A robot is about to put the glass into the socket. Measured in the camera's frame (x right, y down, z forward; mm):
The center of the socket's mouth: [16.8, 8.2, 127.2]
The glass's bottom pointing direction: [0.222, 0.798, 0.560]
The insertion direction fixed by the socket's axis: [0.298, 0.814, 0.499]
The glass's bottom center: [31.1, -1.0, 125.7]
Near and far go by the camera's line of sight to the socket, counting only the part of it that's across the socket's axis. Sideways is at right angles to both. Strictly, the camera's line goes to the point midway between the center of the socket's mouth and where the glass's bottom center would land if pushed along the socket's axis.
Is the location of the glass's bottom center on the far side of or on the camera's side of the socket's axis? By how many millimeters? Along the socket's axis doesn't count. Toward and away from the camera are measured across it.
Far side, 4 mm

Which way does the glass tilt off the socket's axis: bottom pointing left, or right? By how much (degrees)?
Left, 5°

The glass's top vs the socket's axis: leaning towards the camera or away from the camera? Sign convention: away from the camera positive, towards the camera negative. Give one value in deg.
-3

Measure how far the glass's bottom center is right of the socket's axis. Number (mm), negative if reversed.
16
